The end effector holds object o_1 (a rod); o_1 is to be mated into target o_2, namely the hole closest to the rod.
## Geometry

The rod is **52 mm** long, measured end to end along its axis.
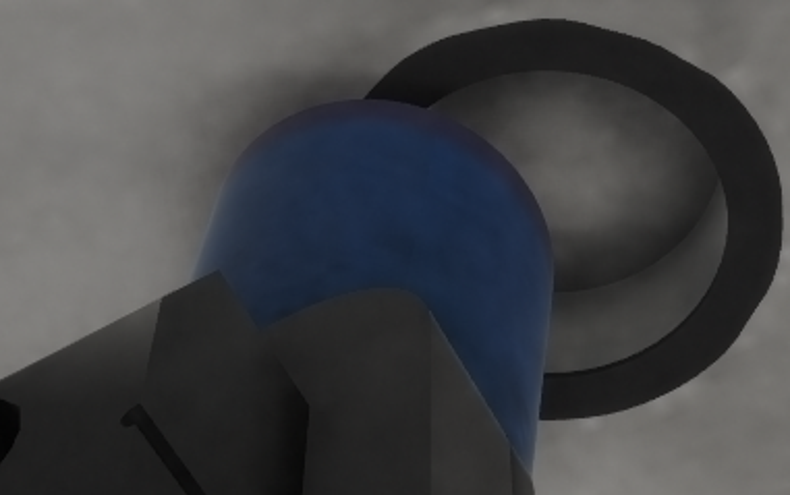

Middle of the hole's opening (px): (546, 230)
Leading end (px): (384, 253)
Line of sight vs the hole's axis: 30°
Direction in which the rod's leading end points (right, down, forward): [0.10, -0.66, 0.74]
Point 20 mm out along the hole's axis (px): (524, 480)
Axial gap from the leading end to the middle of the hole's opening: 4.8 mm
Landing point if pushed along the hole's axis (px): (393, 201)
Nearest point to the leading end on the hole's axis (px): (541, 283)
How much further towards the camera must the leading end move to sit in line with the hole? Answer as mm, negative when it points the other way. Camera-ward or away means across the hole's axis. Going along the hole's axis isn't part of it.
-0.4
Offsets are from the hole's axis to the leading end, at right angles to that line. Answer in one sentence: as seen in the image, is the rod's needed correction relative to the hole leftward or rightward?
Its needed correction is rightward.
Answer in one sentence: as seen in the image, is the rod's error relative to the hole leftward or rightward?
Its error is leftward.
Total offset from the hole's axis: 7.4 mm
